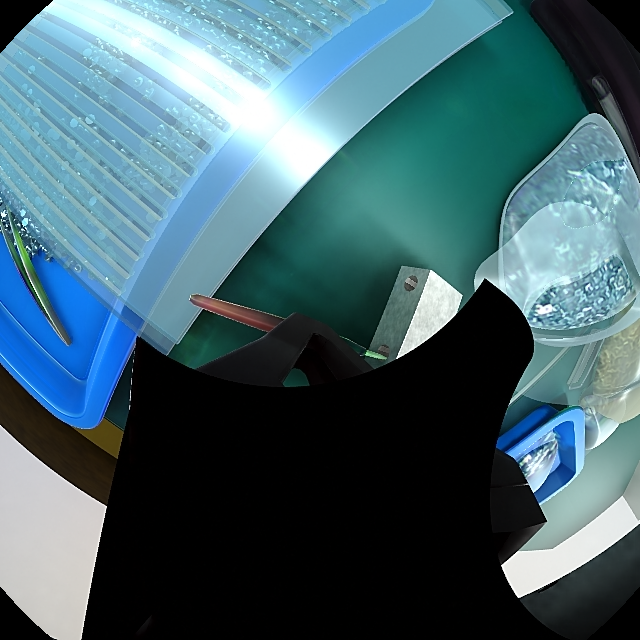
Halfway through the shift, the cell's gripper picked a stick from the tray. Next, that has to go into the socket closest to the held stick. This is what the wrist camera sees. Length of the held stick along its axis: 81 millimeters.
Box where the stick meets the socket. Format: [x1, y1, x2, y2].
[330, 310, 430, 410]
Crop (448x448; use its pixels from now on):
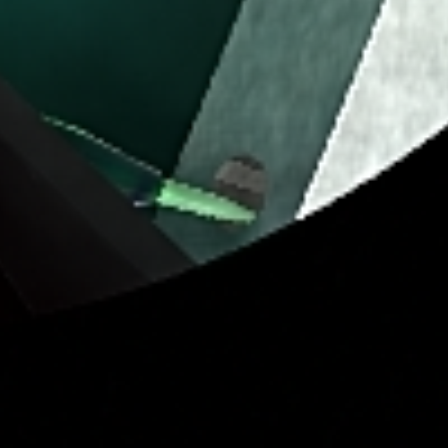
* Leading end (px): (250, 216)
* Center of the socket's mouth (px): (238, 192)
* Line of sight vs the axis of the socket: 43°
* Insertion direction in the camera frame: [0.79, 0.29, 0.54]
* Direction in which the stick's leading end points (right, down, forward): [0.81, 0.28, 0.51]
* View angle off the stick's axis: 45°
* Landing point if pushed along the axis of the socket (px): (266, 221)
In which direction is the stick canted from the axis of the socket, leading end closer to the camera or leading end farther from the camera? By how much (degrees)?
Closer, 3°
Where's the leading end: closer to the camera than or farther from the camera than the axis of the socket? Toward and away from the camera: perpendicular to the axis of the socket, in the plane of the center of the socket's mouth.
Closer
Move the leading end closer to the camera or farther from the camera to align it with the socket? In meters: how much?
Farther, 0.0048 m
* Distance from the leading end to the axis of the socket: 0.0051 m
